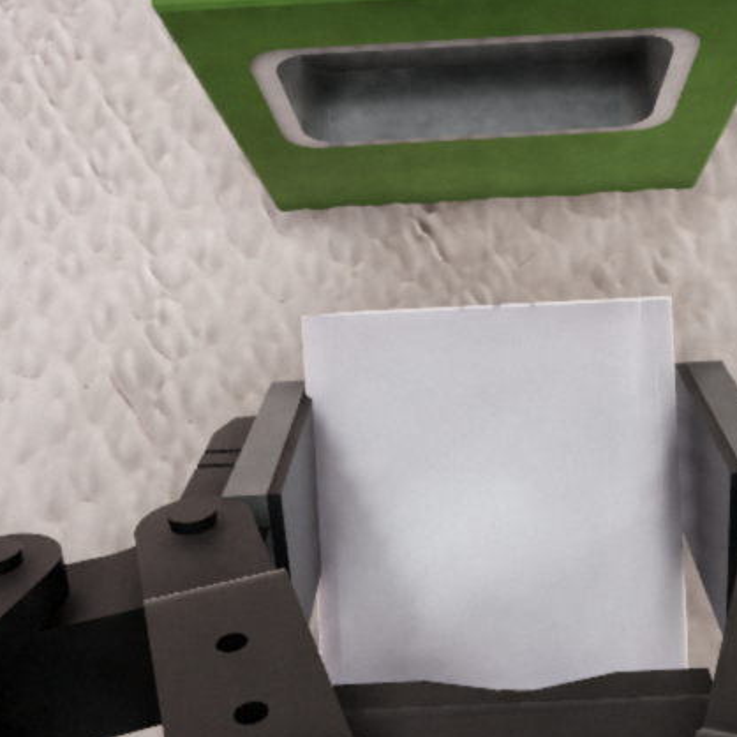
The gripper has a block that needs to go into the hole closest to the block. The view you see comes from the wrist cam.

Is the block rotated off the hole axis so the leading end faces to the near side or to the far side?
near side
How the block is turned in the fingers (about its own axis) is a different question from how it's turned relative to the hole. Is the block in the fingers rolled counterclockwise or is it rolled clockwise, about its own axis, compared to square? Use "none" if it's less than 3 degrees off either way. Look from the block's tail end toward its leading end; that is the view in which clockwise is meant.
counterclockwise
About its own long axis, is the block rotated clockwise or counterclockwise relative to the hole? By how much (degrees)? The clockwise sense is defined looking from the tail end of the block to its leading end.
counterclockwise, 10 degrees
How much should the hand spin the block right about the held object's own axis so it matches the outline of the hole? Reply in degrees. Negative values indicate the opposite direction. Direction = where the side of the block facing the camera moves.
10
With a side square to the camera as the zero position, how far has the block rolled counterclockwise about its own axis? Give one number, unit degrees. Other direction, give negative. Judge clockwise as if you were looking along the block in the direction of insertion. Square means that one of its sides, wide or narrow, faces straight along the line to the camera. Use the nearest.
10
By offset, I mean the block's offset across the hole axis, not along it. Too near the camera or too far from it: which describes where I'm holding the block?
Too far from it.
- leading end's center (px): (492, 306)
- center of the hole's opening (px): (476, 94)
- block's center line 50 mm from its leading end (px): (510, 659)
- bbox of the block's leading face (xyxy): [292, 296, 671, 317]
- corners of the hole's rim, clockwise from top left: (268, 56), (680, 33), (648, 125), (308, 143)
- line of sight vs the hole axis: 66 degrees
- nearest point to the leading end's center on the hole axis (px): (487, 299)
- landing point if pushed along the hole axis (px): (481, 105)
